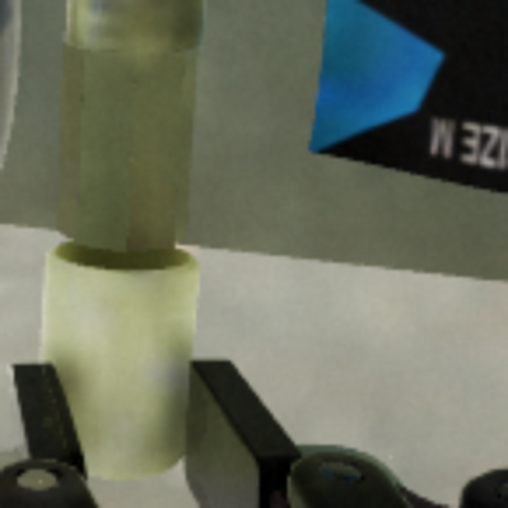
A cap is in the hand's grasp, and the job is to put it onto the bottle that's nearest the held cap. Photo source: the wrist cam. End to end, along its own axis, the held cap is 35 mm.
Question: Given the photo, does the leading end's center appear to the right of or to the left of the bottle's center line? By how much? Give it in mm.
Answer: 0.3 mm right
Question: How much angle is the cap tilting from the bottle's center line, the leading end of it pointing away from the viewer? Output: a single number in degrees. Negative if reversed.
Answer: +4
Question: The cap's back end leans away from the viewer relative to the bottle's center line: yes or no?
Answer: no
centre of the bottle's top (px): (121, 232)
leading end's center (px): (122, 253)
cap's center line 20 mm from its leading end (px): (117, 369)
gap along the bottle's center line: 3.5 mm
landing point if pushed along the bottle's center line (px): (123, 232)
